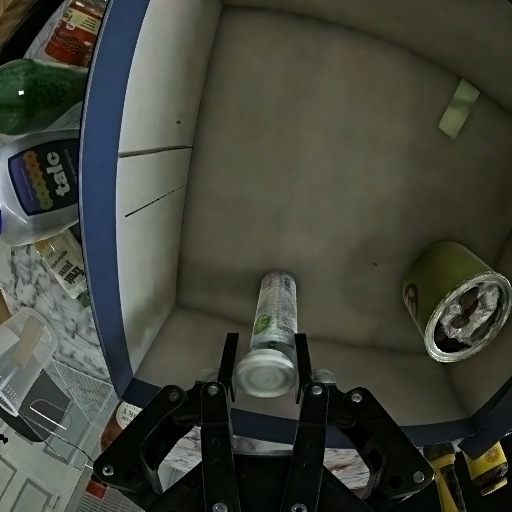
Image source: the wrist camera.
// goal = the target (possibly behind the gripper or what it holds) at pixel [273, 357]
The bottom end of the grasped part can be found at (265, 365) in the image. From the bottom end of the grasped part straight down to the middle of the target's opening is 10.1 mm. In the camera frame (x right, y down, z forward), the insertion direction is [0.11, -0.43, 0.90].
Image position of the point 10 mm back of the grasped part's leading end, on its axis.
(265, 379)
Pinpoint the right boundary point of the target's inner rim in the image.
(296, 359)
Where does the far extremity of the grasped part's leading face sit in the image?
(264, 379)
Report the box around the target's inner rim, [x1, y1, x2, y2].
[250, 341, 296, 371]
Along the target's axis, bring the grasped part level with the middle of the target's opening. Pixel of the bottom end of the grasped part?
(267, 352)
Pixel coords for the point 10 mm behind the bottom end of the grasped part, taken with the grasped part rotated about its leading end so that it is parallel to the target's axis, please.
(264, 378)
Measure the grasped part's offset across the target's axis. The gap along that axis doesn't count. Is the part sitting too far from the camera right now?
No
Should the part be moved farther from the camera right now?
Yes
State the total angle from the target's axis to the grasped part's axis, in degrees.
4
